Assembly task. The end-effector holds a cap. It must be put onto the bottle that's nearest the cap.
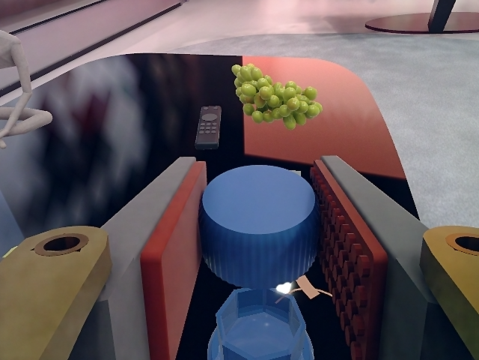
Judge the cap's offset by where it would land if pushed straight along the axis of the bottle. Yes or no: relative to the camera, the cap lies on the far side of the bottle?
Yes
